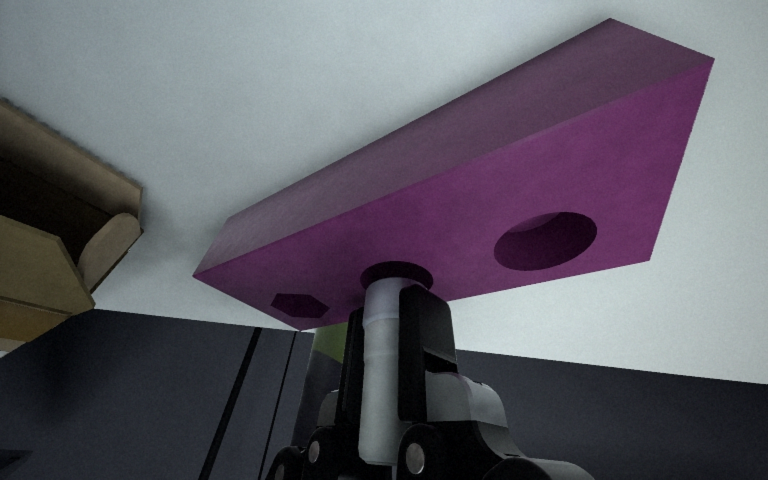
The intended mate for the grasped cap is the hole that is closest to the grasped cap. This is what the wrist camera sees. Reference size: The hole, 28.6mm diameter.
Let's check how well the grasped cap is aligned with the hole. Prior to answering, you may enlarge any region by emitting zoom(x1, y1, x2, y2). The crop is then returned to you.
zoom(230, 190, 520, 480)
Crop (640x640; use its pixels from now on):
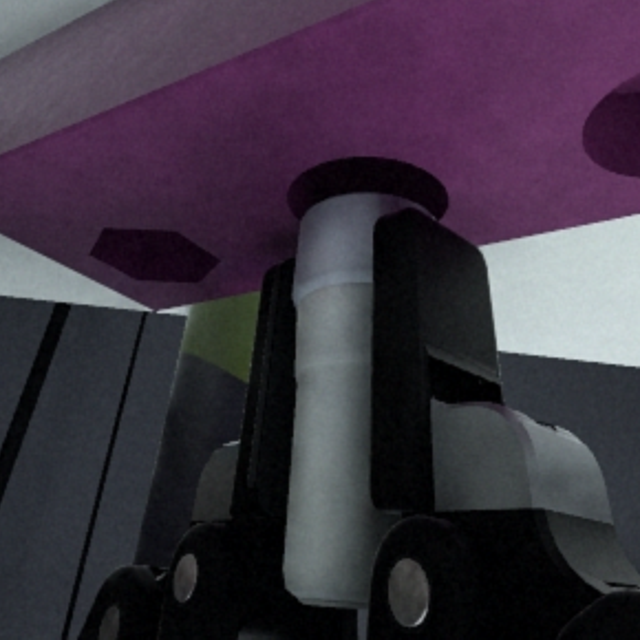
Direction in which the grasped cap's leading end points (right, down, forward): [0.06, -0.76, 0.65]
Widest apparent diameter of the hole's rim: 161 px
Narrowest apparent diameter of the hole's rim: 85 px
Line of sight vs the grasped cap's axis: 61.0°
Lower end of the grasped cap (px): (369, 229)
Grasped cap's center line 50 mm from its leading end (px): (359, 589)
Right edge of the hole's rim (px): (448, 205)
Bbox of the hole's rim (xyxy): [287, 156, 448, 241]
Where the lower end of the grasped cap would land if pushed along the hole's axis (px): (369, 216)
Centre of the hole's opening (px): (367, 203)
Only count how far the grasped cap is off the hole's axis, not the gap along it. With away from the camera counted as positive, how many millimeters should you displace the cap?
-4.5 mm
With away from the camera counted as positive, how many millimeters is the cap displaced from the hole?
4.5 mm
